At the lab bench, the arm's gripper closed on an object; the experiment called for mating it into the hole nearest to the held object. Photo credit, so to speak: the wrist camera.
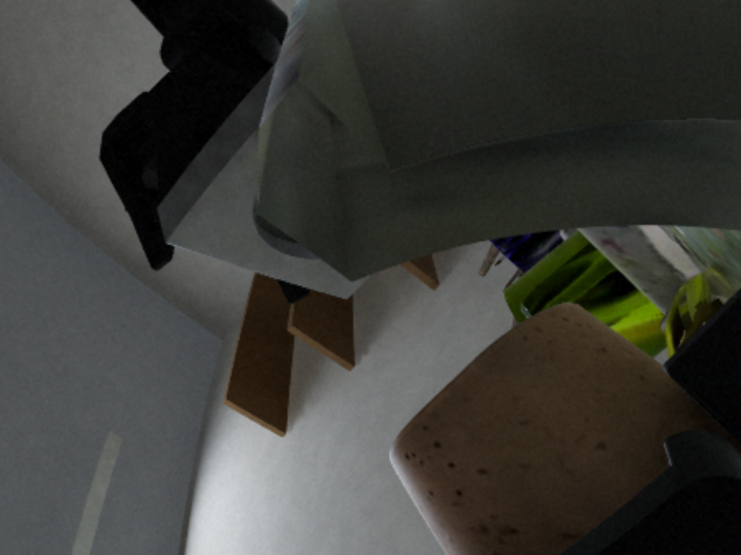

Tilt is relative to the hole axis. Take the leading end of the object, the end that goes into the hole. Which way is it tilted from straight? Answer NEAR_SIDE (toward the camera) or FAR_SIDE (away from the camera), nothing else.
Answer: NEAR_SIDE
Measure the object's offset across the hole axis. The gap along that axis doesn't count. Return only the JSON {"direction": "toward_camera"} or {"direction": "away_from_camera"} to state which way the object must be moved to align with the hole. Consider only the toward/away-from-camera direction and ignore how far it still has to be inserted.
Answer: {"direction": "away_from_camera"}
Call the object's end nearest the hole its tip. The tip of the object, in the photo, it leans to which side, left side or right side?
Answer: left
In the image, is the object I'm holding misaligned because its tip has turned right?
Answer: No
